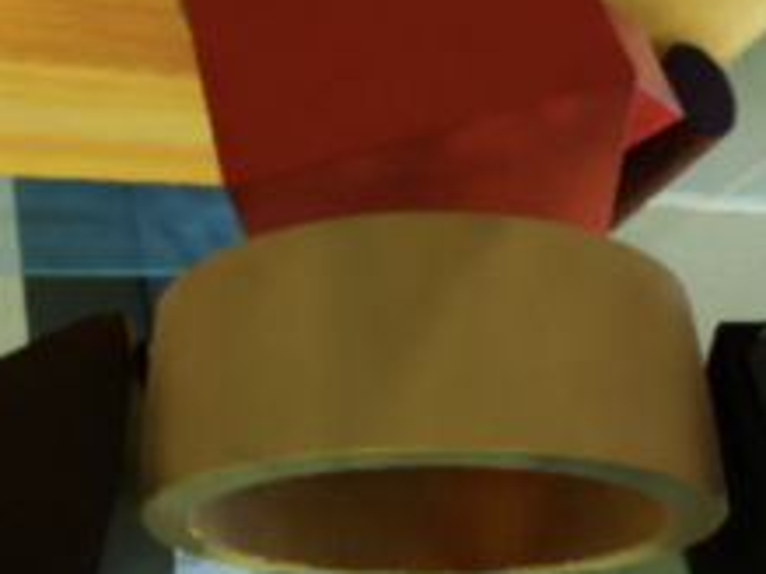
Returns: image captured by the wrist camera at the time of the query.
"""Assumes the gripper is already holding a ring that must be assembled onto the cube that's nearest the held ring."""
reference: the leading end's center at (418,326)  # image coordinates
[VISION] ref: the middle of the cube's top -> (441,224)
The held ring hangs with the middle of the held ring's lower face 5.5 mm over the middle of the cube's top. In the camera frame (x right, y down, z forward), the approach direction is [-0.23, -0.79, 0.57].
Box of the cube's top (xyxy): [220, 73, 645, 340]
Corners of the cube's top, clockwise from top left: (220,190), (645,73), (608,249), (284,340)
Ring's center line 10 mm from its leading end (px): (424,459)
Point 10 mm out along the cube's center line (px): (482,346)
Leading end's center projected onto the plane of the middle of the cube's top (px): (398,263)
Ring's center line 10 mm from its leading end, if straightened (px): (457,454)

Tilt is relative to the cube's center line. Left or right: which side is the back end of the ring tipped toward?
Left

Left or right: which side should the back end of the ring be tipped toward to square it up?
Right

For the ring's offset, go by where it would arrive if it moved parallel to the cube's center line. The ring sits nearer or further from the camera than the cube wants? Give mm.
Further, 5 mm.

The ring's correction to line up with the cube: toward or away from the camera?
Toward
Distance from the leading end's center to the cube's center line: 6 mm
